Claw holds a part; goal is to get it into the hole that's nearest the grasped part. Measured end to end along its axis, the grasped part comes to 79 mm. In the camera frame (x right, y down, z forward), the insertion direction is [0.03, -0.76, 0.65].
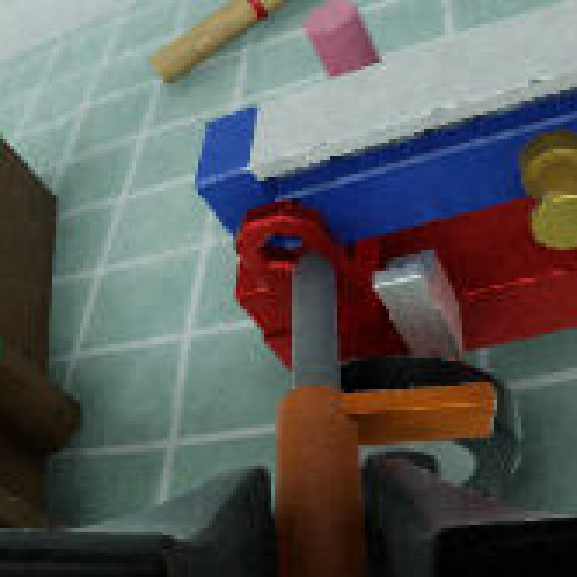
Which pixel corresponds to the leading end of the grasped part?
(313,259)

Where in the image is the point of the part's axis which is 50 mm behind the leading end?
(318,473)

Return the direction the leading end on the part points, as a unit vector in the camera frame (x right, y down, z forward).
[-0.03, -0.66, 0.75]

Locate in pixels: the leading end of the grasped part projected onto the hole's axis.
(283,258)

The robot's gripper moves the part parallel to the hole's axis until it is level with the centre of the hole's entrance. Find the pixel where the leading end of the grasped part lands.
(313,253)

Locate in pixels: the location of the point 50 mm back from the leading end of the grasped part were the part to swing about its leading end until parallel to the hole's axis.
(300,493)

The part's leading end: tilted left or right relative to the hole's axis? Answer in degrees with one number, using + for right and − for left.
-3

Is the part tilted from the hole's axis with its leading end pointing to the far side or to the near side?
Far side
